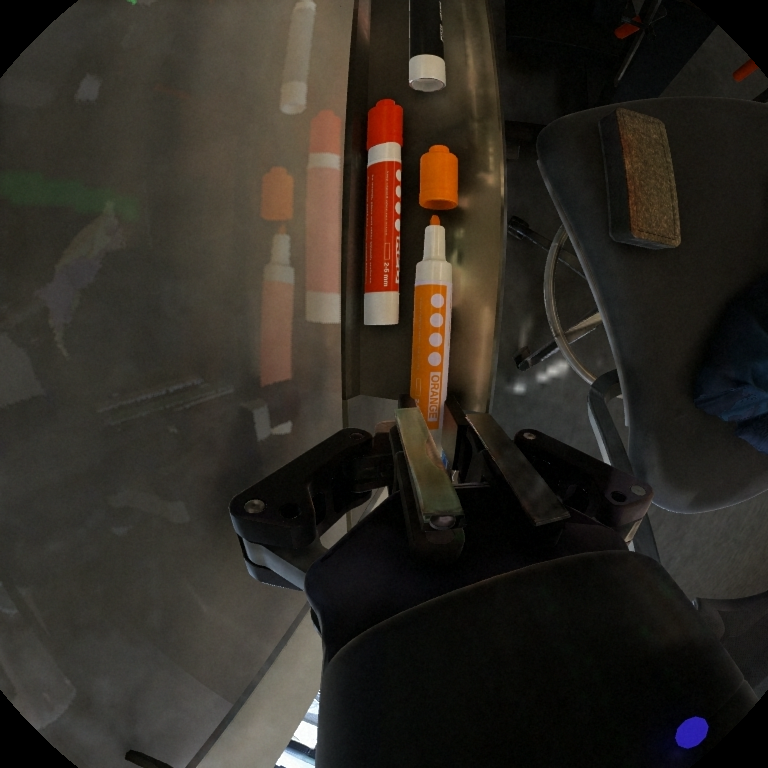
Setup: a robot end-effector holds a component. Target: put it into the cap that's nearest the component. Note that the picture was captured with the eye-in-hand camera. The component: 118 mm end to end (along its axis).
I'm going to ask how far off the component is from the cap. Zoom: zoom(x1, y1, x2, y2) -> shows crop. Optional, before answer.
zoom(380, 170, 480, 270)
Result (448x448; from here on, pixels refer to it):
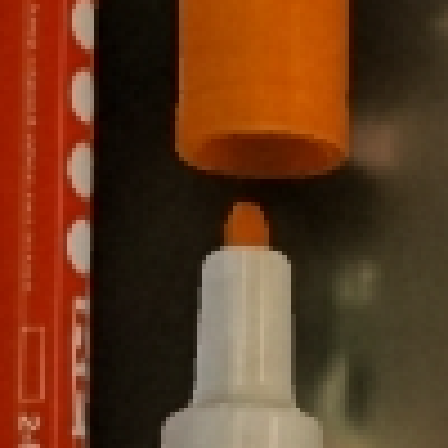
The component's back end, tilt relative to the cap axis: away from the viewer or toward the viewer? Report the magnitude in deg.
6° toward
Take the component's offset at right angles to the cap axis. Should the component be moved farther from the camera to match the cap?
No
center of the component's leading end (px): (247, 205)
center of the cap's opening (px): (262, 155)
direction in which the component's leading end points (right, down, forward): [0.03, -0.99, -0.12]
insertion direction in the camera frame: [0.03, -0.97, -0.22]
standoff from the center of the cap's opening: 4.5 mm
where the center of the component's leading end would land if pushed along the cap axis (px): (247, 166)
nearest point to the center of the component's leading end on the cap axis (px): (262, 195)
